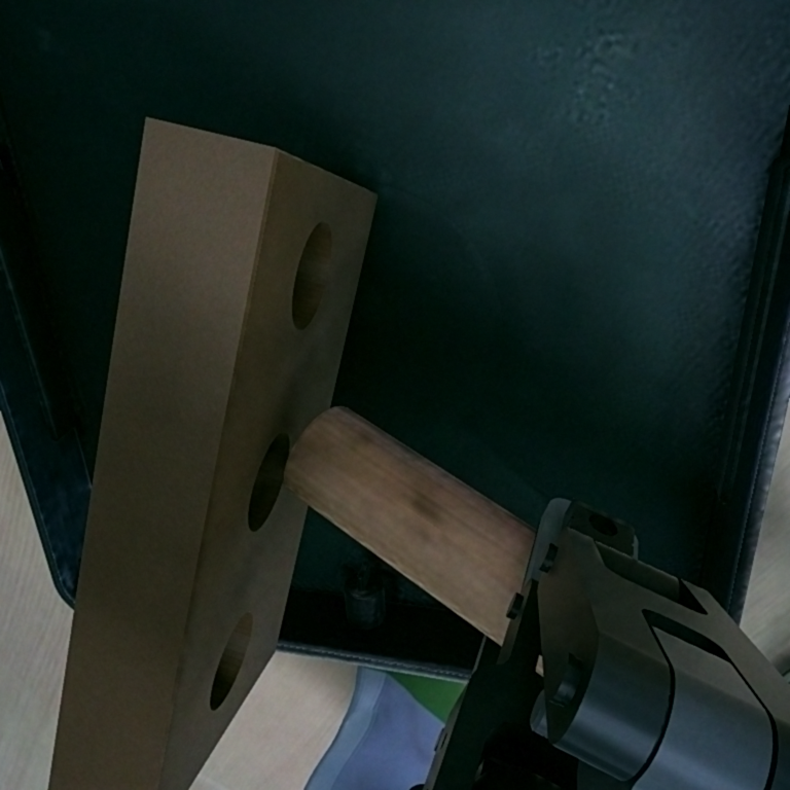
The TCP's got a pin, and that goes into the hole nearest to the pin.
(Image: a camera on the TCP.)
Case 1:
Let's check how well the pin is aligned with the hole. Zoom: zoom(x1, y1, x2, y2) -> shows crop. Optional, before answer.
zoom(180, 230, 610, 660)
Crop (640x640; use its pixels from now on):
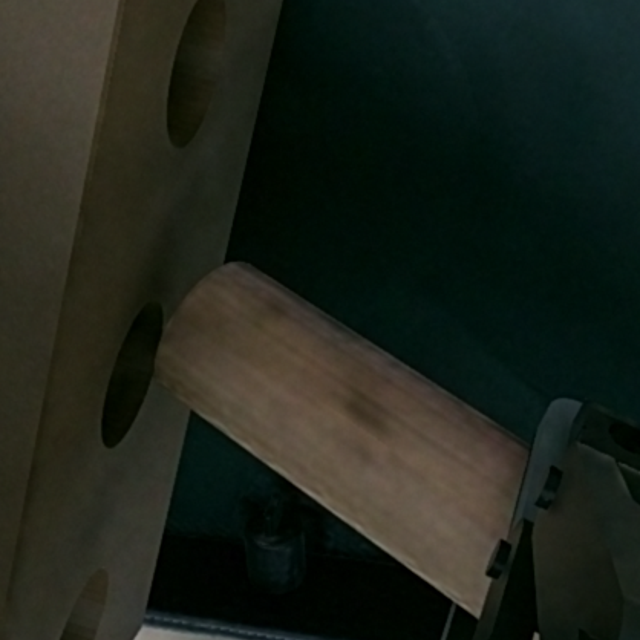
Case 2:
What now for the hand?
Tilt the pin's tail end 17 degrees up in the image and 13 degrees farther from the camera, pivoting on its leading end. Shift the pin 12.6 mm down in the image and 7.6 mm farther from the camera. Then guide it straight in.
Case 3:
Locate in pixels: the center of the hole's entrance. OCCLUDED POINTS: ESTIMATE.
x=133, y=373
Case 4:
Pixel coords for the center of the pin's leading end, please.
x=203, y=323
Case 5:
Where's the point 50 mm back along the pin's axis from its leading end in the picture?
x=428, y=478
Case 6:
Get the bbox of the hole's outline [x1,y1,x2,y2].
[101, 299, 163, 448]
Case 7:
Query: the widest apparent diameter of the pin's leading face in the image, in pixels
150 px
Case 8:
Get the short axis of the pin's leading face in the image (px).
62 px
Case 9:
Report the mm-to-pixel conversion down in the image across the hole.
5.3
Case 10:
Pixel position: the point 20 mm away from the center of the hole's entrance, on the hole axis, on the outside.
x=232, y=403
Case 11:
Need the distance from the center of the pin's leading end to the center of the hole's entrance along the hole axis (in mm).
11.6 mm
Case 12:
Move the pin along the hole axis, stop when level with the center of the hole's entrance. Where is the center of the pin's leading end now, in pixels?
x=144, y=305
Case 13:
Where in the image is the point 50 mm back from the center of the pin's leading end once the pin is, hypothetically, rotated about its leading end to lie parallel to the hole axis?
x=467, y=400
